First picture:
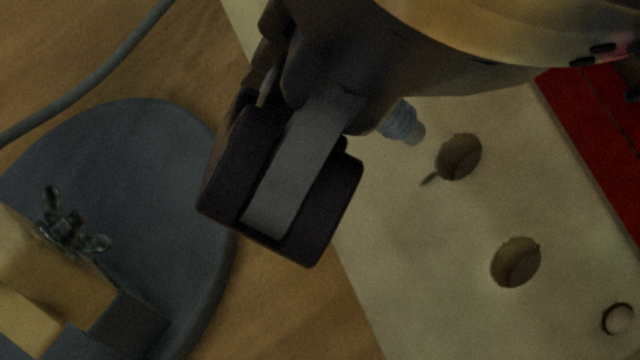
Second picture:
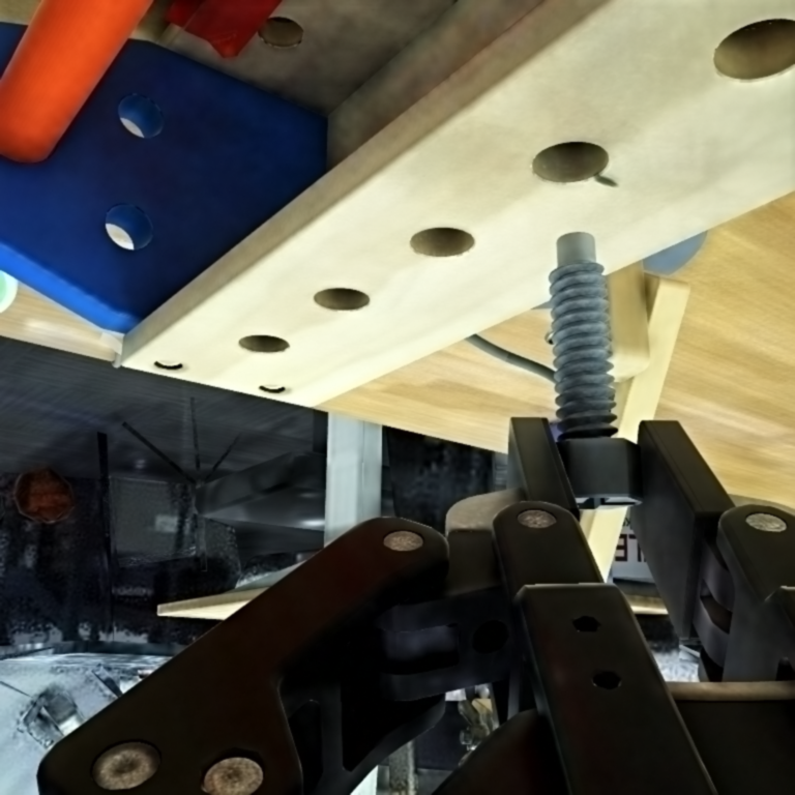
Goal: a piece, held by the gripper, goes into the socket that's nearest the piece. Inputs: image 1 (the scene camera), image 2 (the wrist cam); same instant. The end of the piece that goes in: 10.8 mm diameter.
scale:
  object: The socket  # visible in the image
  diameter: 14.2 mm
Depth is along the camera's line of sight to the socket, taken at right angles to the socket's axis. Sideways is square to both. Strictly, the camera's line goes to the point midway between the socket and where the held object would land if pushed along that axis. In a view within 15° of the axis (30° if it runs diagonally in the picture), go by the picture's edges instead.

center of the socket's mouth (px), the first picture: [458, 156]
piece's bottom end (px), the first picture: [415, 135]
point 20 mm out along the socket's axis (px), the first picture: [420, 121]
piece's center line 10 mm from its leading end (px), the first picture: [393, 117]
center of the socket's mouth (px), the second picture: [570, 164]
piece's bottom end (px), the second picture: [575, 238]
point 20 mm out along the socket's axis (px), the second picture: [575, 258]
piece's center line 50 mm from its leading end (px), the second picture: [591, 497]
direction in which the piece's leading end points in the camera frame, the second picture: [-0.01, -0.97, 0.25]
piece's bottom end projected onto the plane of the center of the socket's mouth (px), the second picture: [571, 180]
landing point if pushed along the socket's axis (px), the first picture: [440, 157]
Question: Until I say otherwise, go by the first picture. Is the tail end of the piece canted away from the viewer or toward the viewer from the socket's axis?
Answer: away
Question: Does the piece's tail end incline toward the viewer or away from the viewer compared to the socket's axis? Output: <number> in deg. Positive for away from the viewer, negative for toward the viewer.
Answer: 3
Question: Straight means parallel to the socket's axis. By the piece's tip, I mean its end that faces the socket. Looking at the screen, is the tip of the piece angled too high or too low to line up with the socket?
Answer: Too high
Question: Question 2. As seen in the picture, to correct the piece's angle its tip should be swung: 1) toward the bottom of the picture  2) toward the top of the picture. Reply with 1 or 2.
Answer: 1
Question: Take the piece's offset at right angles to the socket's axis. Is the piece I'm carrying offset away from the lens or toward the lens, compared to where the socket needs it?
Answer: It's offset away from the lens.
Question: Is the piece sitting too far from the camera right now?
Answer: Yes
